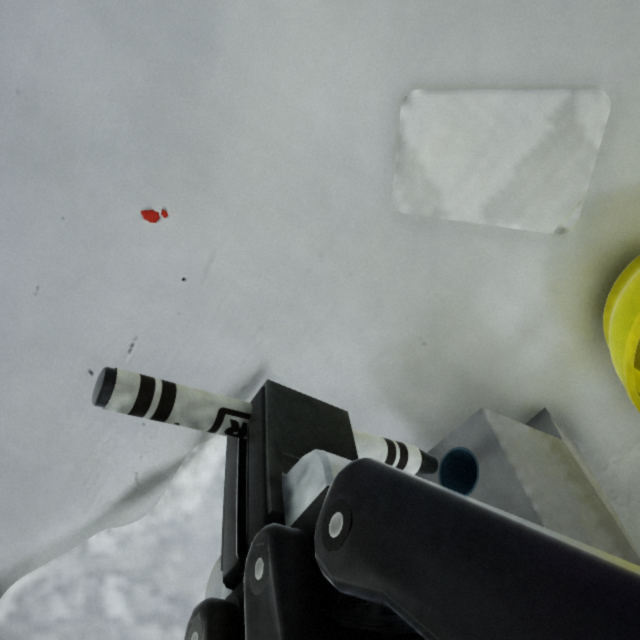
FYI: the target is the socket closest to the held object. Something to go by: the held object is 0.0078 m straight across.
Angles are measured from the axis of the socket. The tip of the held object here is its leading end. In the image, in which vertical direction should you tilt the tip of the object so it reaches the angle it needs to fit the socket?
Down

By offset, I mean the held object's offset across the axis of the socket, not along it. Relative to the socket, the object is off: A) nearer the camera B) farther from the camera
B

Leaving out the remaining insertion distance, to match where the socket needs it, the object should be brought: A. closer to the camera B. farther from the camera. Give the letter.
A
